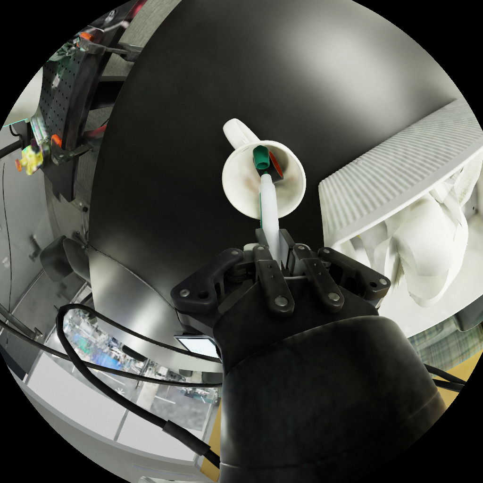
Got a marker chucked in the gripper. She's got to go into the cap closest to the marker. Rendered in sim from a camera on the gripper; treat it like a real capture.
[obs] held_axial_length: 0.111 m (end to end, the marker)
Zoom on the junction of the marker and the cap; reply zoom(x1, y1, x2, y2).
zoom(210, 120, 310, 220)
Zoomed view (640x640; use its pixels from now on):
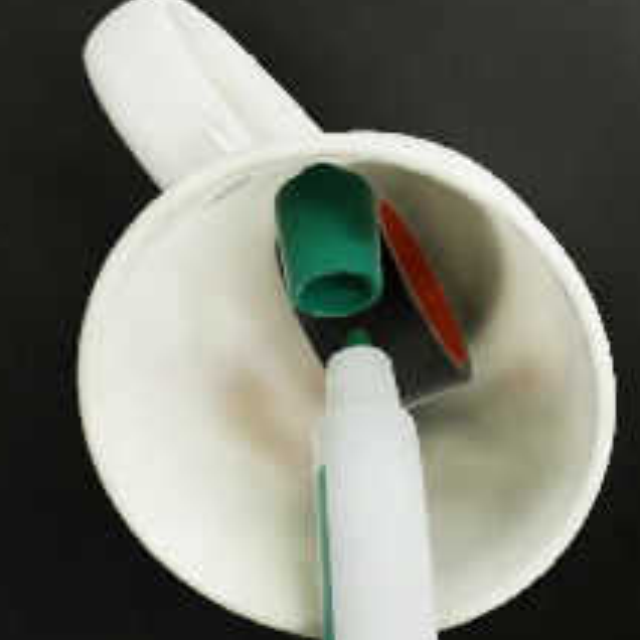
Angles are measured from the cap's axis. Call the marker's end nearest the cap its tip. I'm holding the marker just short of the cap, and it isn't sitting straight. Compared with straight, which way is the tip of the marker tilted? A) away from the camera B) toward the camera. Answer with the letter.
A
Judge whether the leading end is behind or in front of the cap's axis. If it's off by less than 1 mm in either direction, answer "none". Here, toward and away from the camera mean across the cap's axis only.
Behind
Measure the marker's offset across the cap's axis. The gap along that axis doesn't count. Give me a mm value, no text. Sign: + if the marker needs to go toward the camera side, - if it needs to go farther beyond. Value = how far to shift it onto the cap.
3.2
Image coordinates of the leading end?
[356, 333]
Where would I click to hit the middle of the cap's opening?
[335, 294]
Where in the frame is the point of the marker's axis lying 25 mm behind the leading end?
[366, 447]
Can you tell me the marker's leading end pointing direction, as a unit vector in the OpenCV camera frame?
[0.00, -0.95, 0.30]
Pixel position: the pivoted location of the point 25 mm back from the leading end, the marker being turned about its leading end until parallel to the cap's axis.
[366, 456]
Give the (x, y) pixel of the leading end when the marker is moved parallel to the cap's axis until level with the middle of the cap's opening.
[353, 302]
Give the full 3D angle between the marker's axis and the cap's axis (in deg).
7
